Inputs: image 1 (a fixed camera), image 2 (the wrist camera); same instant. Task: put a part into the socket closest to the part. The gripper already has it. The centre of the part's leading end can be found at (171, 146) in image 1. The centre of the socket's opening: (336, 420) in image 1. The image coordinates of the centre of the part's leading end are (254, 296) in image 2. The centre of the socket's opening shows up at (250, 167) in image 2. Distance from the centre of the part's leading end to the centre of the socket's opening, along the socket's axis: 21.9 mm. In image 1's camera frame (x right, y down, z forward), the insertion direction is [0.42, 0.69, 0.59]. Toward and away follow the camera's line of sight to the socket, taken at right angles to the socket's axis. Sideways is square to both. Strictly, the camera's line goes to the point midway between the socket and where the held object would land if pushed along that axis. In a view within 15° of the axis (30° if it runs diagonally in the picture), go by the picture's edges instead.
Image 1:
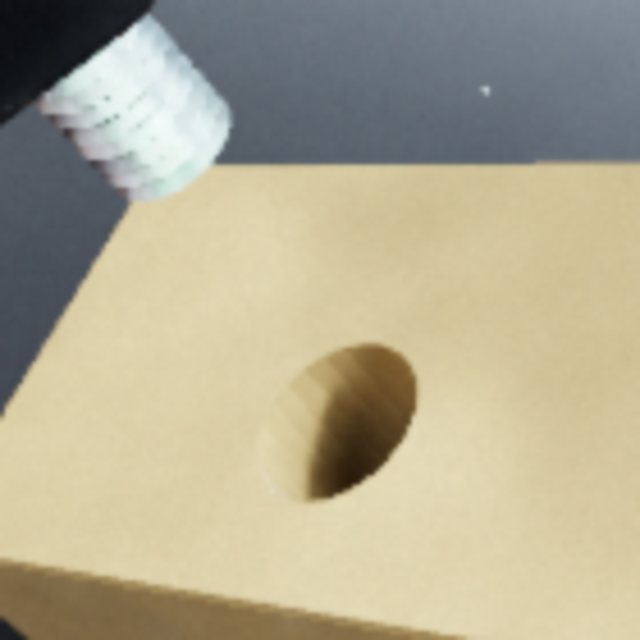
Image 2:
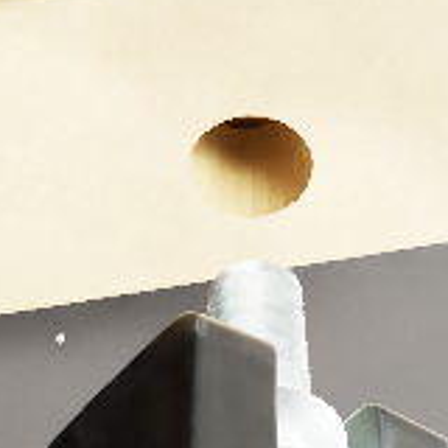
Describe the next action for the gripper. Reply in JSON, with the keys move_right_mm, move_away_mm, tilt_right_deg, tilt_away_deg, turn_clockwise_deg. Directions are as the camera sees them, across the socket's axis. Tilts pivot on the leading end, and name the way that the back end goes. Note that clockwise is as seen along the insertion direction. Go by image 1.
{"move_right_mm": -3.1, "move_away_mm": -1.6, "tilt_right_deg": 1, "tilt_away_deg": 1, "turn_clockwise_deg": 0}
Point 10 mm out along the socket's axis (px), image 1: (251, 325)
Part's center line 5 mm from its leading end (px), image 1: (119, 88)
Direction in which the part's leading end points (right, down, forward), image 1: [0.43, 0.67, 0.61]
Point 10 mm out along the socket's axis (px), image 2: (253, 237)
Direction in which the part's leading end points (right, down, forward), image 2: [-0.03, -0.68, 0.74]
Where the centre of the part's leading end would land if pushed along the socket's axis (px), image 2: (246, 135)
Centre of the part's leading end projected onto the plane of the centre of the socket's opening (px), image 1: (363, 372)
